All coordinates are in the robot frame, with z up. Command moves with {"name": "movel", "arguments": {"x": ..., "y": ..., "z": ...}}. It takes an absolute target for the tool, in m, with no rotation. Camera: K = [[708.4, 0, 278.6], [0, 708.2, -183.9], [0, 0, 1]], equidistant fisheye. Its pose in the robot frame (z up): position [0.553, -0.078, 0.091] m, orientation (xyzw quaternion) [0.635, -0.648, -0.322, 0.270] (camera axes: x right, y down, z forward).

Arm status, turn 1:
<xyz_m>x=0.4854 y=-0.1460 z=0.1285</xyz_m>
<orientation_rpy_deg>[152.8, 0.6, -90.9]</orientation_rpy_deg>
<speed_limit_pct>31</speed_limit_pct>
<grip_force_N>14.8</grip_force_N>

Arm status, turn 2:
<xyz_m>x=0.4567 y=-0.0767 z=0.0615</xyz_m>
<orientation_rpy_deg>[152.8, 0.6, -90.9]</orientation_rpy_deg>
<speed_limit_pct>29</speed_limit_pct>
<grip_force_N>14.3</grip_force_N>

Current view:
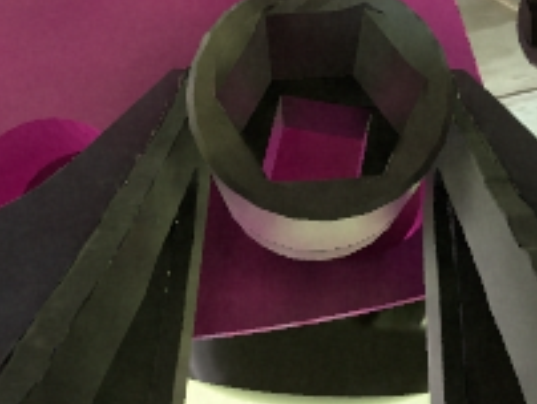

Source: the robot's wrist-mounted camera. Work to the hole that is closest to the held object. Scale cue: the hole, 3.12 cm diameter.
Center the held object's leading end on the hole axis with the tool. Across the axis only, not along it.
{"name": "movel", "arguments": {"x": 0.4567, "y": -0.0809, "z": 0.0598}}
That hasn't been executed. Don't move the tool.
{"name": "movel", "arguments": {"x": 0.4567, "y": -0.0767, "z": 0.0615}}
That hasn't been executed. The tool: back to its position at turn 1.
{"name": "movel", "arguments": {"x": 0.4854, "y": -0.1460, "z": 0.1285}}
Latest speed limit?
29%
